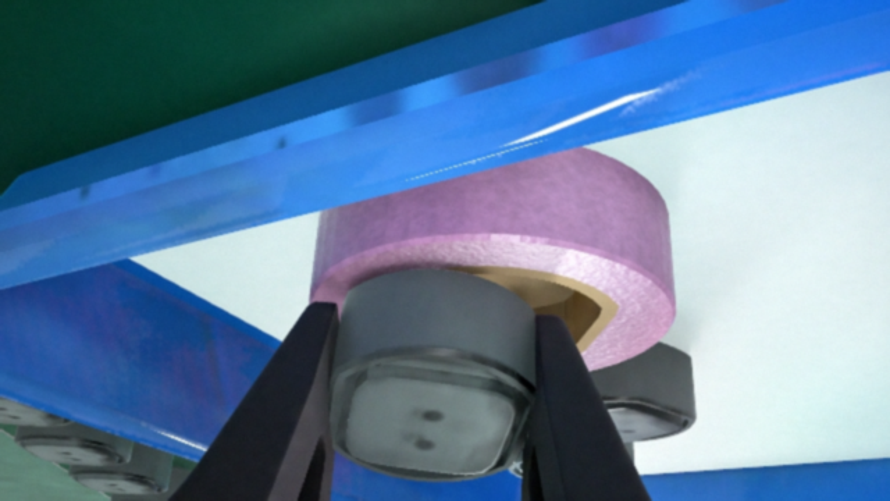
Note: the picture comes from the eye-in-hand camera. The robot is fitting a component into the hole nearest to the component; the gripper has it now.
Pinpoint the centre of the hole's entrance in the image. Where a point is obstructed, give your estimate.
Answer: [490, 322]
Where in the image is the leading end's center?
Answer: [435, 337]
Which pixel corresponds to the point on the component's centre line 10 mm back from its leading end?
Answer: [430, 403]
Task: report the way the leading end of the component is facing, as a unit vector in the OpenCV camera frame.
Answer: [0.05, -0.72, 0.69]
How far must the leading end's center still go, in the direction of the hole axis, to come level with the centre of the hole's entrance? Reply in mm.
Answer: 5 mm
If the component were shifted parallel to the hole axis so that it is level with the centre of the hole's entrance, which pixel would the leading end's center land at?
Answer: [437, 302]
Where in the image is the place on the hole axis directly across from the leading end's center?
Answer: [489, 356]
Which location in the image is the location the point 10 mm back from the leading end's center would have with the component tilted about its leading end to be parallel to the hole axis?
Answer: [431, 413]
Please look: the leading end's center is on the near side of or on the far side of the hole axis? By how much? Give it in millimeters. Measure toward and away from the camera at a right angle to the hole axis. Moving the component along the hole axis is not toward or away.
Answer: near side, 6 mm
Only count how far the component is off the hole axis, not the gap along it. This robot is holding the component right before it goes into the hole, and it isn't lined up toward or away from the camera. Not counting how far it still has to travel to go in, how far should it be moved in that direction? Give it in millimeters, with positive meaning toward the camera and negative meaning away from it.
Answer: -6 mm
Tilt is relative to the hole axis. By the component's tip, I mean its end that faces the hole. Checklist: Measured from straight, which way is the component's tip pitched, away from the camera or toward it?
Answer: The tip is pitched 17° away from the camera.
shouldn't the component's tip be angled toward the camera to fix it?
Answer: yes
